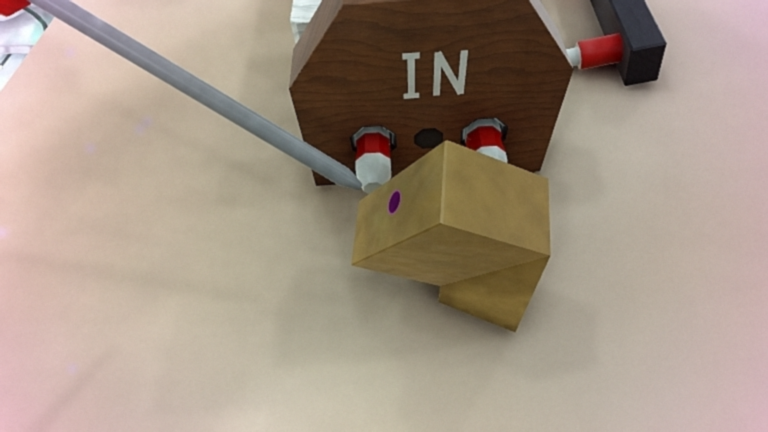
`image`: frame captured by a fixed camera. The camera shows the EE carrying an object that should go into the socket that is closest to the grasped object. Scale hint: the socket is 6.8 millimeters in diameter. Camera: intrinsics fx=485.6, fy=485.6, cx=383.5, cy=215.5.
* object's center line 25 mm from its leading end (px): (288, 144)
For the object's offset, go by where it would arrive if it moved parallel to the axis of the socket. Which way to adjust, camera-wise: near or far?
Near.
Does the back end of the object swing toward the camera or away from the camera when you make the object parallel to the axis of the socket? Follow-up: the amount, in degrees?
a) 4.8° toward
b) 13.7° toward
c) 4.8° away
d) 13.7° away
b
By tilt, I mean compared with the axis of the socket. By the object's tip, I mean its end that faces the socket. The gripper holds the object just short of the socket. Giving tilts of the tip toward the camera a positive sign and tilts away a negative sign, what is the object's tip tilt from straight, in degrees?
+13.7°
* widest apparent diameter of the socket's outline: 23 px
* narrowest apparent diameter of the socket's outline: 10 px
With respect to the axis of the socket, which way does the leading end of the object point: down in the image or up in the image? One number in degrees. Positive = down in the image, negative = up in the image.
13.8
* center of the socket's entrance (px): (394, 202)
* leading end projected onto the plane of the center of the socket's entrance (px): (386, 195)
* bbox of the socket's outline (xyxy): [388, 191, 400, 213]
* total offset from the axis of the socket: 7.3 mm
